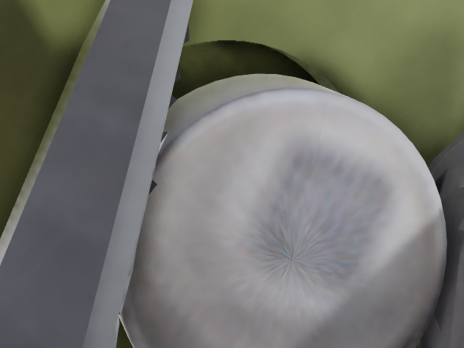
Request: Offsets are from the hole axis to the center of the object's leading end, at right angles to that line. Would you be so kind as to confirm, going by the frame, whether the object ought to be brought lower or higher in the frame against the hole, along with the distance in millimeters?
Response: Higher, 1.5 mm

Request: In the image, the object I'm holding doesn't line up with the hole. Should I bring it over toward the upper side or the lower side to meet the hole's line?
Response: upper

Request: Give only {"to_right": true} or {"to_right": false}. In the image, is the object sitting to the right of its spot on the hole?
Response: {"to_right": true}

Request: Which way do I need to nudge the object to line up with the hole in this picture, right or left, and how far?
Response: Left, 1.5 mm
